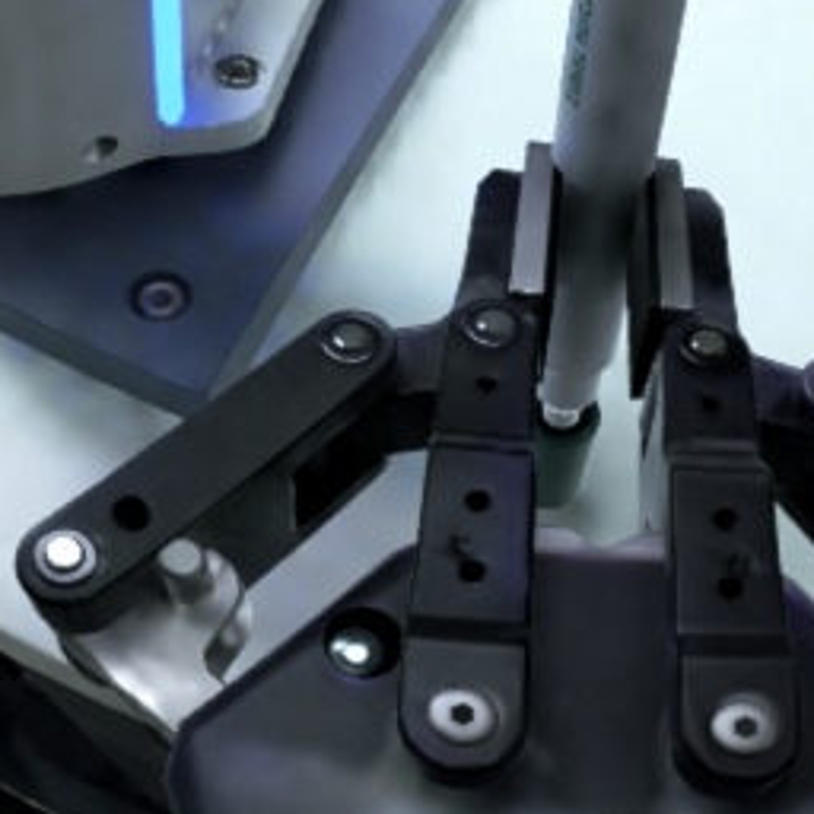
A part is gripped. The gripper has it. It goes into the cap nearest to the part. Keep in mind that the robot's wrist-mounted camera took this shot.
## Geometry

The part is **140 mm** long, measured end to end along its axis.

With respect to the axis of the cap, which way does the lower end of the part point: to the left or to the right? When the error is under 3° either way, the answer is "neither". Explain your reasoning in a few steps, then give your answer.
Lower end at (559, 424)
50 mm back along its center line: (583, 277)
If it were straight, that would be at (587, 277)
The difference has a component of 3.5 px to the left
At about 5.51 px/mm, that's 3.5 / 5.51 = 0.6 mm
Its top leans asin(0.6 / 50) = 1° that way, so its lower end points to the right
So: neither
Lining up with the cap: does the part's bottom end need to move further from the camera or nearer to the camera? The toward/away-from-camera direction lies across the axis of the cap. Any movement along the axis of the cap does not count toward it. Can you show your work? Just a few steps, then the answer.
Lower end at (559, 424), cap at (562, 411)
Gap along the axis ≈ 3.5 mm
Pushed straight in, it lands at (557, 433)
Its miss has a component of 22.1 px nearer to the camera
Scale that way ≈ 3.61 px/mm
Offset = 22.1 / 3.61 = 6.1 mm
So: further
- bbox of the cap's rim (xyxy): [530, 386, 593, 436]
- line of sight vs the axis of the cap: 35°
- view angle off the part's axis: 34°
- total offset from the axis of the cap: 6.1 mm
